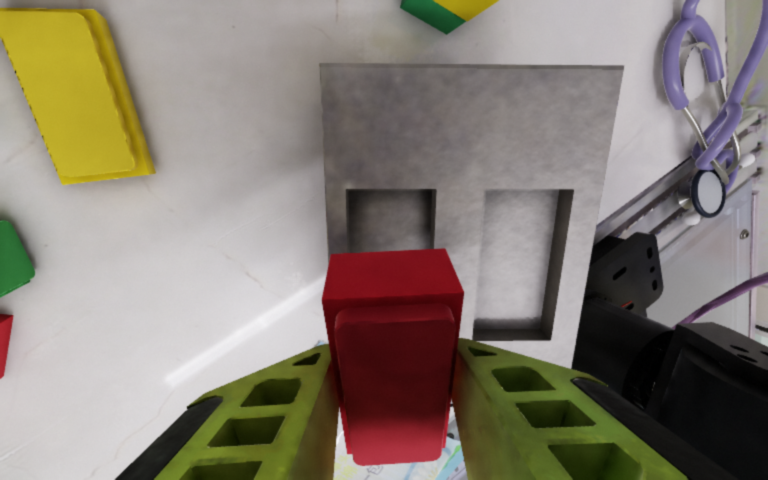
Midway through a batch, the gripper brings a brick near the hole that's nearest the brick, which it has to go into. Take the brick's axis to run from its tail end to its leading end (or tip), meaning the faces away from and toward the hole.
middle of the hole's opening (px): (390, 270)
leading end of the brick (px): (390, 334)
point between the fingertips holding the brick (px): (392, 350)
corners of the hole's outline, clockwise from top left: (345, 188), (436, 188), (429, 341), (349, 342)
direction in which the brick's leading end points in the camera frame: [-0.05, -0.49, 0.87]
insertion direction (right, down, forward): [-0.02, -0.25, 0.97]
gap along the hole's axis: 34.3 mm
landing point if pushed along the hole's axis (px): (387, 291)
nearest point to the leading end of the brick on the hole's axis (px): (394, 307)

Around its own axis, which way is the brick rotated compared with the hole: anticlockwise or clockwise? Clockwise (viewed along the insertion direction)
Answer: anticlockwise

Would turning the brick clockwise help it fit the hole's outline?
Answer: Yes.

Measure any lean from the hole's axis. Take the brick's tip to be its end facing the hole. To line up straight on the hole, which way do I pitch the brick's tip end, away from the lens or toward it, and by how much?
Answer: Away from the lens, 15°

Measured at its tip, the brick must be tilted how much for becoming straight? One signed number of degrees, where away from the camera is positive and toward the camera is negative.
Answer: +15°

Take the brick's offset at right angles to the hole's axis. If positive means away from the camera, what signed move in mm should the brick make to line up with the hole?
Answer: -9.8 mm

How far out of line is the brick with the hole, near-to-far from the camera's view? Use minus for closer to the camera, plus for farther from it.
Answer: +9.8 mm

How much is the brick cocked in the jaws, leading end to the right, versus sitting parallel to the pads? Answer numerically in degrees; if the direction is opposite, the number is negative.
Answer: -1
